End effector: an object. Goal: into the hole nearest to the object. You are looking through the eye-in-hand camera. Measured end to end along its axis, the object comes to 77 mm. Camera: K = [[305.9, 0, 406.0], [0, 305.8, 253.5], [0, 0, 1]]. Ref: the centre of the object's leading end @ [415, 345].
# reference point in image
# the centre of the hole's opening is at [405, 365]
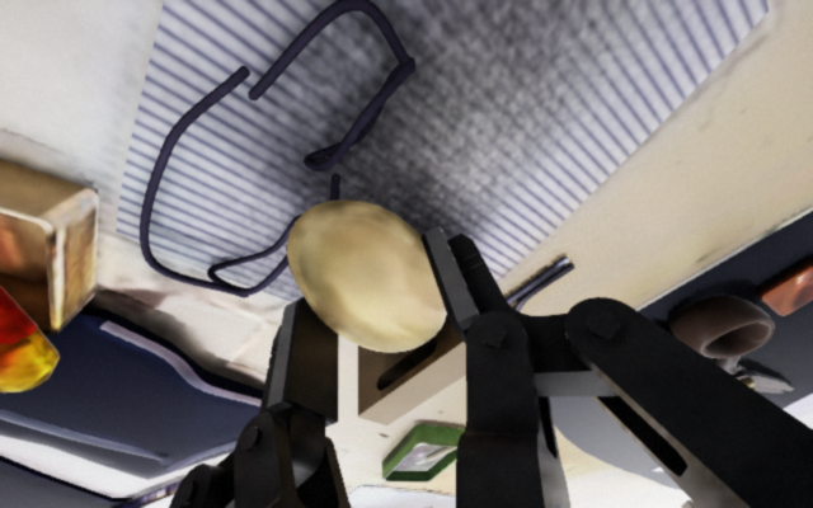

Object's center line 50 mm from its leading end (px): [362, 269]
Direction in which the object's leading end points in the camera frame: [0.36, 0.68, 0.63]
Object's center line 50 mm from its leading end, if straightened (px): [314, 296]
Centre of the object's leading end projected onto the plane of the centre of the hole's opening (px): [419, 347]

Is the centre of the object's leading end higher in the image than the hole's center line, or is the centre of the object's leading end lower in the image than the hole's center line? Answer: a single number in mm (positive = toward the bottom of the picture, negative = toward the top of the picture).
-9

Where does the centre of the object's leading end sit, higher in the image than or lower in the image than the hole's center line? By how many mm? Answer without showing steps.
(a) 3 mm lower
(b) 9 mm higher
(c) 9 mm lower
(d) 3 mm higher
b

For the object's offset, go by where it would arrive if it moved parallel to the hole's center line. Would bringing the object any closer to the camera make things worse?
Yes

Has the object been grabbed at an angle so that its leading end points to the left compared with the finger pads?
Yes

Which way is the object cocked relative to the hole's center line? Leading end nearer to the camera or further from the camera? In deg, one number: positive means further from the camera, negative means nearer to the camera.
20.1

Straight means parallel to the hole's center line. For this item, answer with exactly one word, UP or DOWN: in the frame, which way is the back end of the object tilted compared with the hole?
UP
